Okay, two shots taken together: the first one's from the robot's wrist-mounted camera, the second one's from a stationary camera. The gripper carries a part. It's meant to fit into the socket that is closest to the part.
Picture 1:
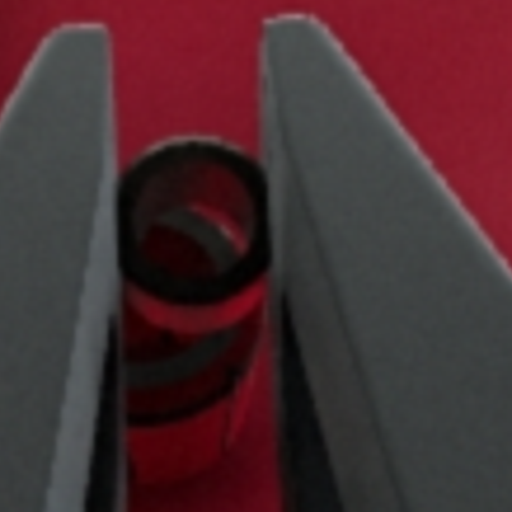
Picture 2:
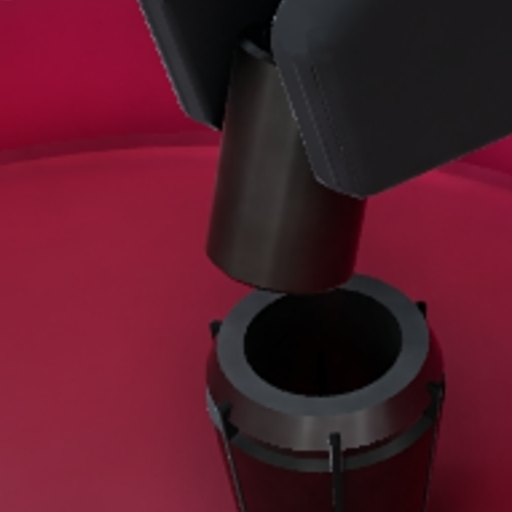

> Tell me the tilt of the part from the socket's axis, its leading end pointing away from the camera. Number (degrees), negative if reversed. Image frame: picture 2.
-16
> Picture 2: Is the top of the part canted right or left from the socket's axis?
right
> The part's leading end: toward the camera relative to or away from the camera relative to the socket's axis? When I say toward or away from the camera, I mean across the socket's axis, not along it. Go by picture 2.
away
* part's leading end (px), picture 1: (193, 257)
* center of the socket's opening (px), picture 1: (139, 291)
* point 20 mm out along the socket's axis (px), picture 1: (118, 130)
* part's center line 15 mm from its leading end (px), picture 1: (194, 219)
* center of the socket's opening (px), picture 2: (322, 341)
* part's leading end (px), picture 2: (279, 262)
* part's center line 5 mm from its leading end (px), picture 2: (291, 191)
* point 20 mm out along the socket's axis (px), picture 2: (307, 91)
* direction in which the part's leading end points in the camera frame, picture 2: [-0.16, 0.87, 0.46]
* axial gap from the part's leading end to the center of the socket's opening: 4.7 mm
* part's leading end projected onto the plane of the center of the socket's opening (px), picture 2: (283, 316)
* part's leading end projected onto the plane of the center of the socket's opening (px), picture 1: (196, 291)
